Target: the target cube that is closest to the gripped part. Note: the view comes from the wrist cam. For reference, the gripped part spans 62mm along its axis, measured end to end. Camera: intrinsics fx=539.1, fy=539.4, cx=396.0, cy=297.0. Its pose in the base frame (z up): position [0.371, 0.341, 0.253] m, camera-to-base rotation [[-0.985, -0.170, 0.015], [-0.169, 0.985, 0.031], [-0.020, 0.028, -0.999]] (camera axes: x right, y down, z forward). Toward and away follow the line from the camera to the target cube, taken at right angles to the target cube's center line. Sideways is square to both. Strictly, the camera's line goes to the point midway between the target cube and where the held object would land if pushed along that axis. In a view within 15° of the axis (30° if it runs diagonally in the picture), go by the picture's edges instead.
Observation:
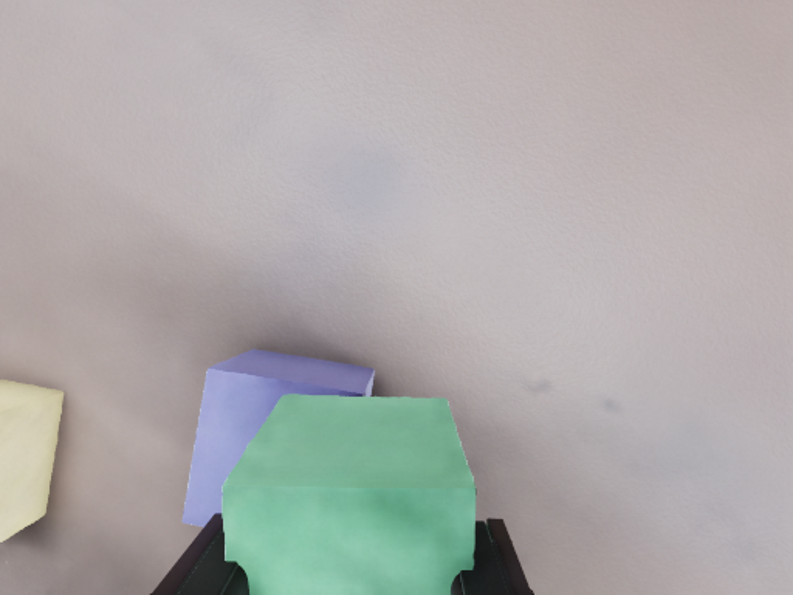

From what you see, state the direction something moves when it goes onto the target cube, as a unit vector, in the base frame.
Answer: [0.00, 0.00, -1.00]
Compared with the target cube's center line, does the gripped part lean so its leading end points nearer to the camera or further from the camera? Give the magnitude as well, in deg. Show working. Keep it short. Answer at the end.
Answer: Leading end at (364, 473)
50 mm back along its center line: (353, 569)
If it were straight, that would be at (349, 541)
The difference has a component of 24.4 px further from the camera
At about 3.76 px/mm, that's 24.4 / 3.76 = 6.5 mm
Its back end leans asin(6.5 / 50) = 7° that way, so its leading end points nearer to the camera
Final answer: 7° nearer
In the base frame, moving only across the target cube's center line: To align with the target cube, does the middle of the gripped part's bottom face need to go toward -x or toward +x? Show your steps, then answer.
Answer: Move to the right ≈ -32.2 mm, along [-0.96, 0.28, 0.00]
Move further from the camera ≈ 13.0 mm, along [0.28, 0.96, 0.00]
x: -32.2 × -0.96 + 13.0 × 0.28 = 34.6 mm
Final answer: +x
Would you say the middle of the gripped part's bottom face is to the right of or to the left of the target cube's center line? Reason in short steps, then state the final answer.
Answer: Leading end at (364, 473), target cube at (272, 459)
Gap along the axis ≈ 6.7 mm
Pushed straight on, it lands at (366, 466)
Its miss has a component of 87.8 px to the right
Scale that way ≈ 2.73 px/mm
Offset = 87.8 / 2.73 = 32.2 mm
Final answer: right
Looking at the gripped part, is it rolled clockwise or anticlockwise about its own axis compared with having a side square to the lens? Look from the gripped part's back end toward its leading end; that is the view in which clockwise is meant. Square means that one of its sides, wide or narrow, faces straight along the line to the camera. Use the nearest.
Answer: anticlockwise
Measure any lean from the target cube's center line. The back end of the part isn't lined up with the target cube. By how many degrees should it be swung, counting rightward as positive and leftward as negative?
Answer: -5°
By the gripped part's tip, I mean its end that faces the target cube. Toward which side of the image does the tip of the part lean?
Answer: Left
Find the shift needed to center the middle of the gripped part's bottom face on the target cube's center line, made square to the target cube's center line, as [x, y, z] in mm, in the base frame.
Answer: [34.6, 3.4, 0.0]
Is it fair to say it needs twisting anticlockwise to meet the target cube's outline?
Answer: No
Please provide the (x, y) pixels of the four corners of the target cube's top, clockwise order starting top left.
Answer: (205, 365), (365, 393), (338, 553), (180, 524)
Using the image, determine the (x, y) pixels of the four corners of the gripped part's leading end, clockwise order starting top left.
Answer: (281, 393), (447, 395), (443, 549), (286, 547)
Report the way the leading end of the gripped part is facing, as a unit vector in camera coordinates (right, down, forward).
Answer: [0.00, -0.18, 0.98]
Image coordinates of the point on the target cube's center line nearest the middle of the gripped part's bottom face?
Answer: (267, 465)
